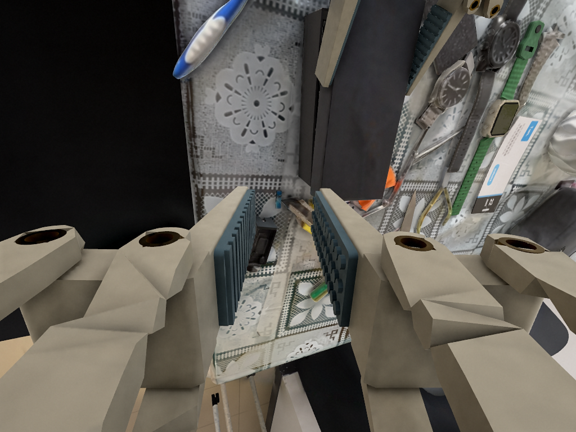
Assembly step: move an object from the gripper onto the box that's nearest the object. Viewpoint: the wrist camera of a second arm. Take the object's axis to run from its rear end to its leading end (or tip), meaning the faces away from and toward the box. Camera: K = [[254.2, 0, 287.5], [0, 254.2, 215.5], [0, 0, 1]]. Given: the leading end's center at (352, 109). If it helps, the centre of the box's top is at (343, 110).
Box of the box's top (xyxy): [309, 7, 387, 187]
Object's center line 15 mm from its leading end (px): (362, 110)
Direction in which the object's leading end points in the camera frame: [-0.31, -0.39, 0.87]
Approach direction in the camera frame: [-0.36, -0.47, 0.81]
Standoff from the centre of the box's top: 19.3 mm
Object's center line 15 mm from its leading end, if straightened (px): (363, 112)
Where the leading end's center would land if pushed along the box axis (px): (341, 107)
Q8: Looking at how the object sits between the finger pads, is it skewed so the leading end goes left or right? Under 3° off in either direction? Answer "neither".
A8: neither
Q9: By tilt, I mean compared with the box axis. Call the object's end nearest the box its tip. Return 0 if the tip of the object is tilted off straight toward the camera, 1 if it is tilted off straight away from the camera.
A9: 1
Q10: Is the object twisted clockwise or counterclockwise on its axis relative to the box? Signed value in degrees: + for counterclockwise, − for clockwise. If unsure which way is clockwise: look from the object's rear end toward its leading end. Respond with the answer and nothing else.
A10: -5
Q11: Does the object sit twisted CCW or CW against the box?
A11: It sits twisted 5° CW.
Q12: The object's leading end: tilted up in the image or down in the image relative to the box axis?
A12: Down
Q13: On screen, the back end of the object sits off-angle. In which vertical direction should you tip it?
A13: Down
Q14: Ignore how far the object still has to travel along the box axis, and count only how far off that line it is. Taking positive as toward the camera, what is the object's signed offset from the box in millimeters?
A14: +3.9 mm
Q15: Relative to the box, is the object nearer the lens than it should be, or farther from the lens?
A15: Nearer
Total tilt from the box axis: 6°
